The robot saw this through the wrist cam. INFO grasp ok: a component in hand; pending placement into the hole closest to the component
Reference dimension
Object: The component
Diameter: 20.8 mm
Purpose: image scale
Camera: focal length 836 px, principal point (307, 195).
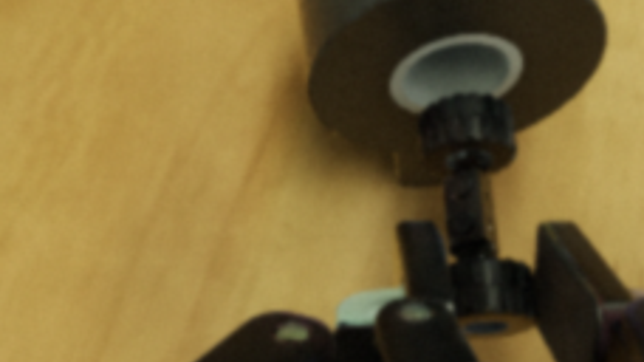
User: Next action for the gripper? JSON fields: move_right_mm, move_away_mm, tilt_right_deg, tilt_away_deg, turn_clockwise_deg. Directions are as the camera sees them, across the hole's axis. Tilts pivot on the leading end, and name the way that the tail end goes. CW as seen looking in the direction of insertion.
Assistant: {"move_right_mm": 0.0, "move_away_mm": -6.6, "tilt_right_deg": 6, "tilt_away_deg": -2, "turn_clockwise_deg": 0}
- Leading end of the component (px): (464, 115)
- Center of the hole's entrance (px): (455, 77)
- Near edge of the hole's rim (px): (448, 45)
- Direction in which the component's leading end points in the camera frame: [-0.01, -0.91, 0.42]
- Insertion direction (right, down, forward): [-0.10, -0.88, 0.47]
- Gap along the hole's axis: 6.0 mm
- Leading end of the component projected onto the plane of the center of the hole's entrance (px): (459, 93)
